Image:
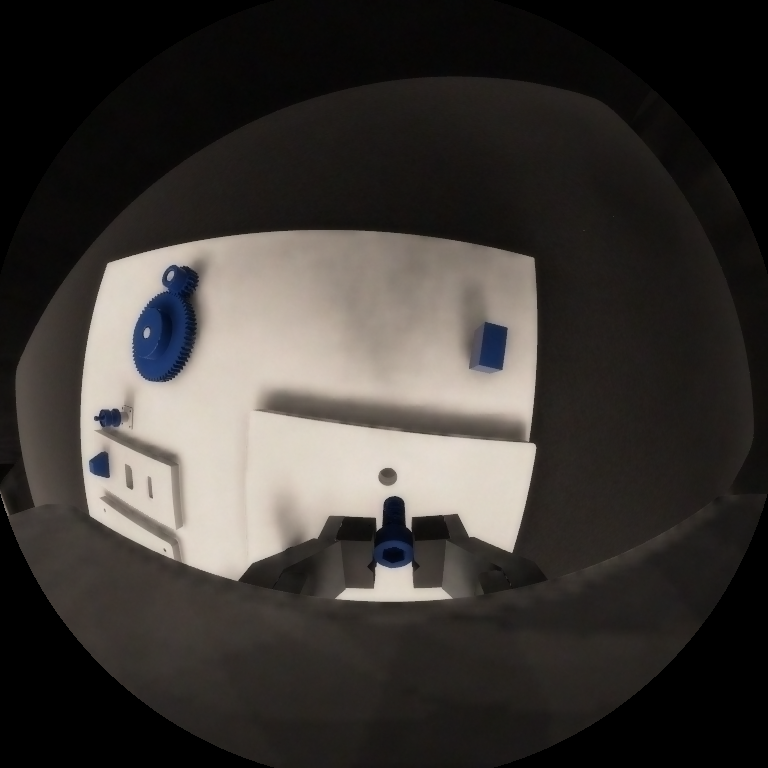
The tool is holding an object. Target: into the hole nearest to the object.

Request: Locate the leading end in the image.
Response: [394, 503]

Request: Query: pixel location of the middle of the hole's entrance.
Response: [387, 476]

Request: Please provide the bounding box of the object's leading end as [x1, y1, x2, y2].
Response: [383, 495, 404, 512]

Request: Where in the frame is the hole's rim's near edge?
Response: [388, 467]

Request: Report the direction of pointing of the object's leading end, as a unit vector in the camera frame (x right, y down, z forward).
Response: [0.03, -0.17, 0.99]

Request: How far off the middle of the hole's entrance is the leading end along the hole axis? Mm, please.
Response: 29 mm

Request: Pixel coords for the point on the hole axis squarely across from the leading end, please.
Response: [386, 497]

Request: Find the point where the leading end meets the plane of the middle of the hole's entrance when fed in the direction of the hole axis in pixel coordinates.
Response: [394, 482]

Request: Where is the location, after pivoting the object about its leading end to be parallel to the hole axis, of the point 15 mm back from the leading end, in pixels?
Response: [393, 520]

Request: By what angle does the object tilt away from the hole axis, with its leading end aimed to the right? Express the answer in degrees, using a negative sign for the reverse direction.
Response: -0.7

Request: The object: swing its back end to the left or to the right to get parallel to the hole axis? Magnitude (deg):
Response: 0.7° left

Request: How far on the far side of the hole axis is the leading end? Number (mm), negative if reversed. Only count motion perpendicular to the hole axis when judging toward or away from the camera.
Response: 3

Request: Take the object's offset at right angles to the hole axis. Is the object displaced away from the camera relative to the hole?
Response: Yes

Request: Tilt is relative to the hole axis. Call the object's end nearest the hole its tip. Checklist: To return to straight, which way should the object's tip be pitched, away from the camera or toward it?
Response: The tip should be pitched 12.7° away from the camera.

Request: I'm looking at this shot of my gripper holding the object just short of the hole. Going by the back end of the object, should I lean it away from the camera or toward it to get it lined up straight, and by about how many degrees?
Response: Toward the camera, 12.7°
